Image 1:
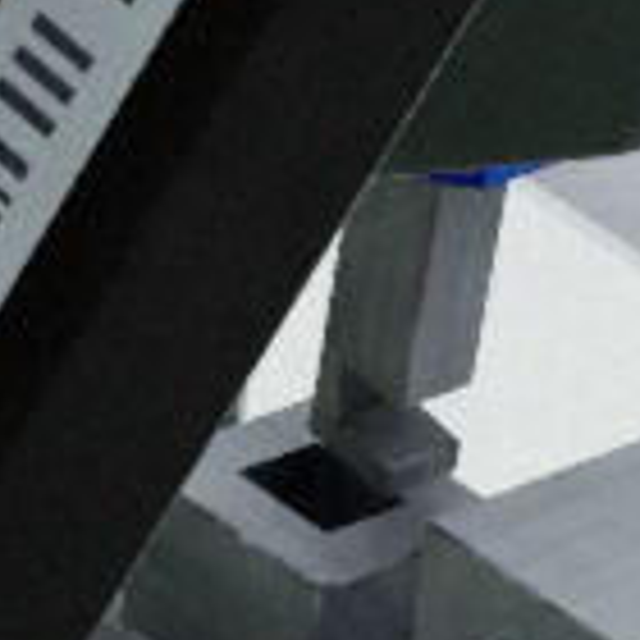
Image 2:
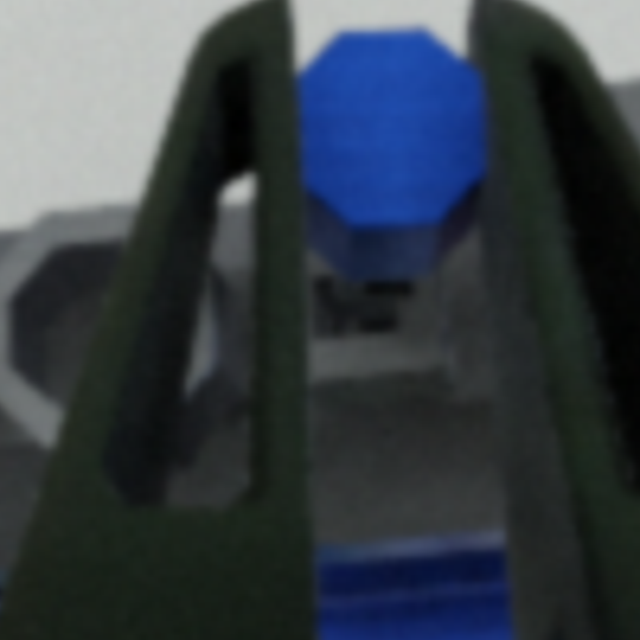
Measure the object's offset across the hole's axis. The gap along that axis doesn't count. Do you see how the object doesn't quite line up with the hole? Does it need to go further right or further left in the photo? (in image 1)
It needs to go further left.
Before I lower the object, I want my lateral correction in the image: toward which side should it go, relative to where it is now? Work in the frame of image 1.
The left.
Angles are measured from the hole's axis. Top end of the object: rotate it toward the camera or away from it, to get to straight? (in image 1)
Away
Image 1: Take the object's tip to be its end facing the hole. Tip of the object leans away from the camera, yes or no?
Yes
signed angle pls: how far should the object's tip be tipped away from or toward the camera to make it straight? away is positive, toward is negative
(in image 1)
-7°
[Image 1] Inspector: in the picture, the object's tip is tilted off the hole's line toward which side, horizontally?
Left
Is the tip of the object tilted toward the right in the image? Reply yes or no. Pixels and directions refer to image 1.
no
